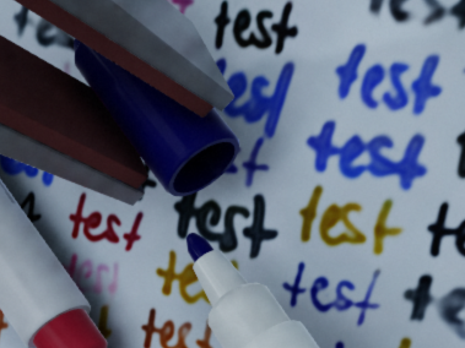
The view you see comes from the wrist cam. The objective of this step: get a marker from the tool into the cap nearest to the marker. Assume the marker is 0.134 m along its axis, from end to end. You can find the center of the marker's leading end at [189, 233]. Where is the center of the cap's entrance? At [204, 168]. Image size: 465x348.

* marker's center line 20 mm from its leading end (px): [244, 316]
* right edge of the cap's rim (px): [234, 145]
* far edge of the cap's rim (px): [212, 180]
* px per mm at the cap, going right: 5.5
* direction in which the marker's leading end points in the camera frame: [-0.54, -0.78, 0.30]
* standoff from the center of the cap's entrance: 6 mm
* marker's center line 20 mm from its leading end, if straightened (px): [250, 315]
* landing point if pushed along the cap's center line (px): [171, 209]

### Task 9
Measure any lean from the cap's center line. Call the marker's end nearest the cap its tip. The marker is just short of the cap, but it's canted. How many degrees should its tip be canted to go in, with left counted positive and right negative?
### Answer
+2.2°

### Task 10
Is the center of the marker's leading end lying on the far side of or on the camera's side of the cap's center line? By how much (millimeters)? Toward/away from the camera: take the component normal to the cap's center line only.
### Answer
far side, 6 mm

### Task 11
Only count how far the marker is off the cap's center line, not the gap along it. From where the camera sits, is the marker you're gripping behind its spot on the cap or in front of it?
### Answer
Behind

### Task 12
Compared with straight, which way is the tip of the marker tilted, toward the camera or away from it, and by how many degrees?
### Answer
Away from the camera, 5.9°
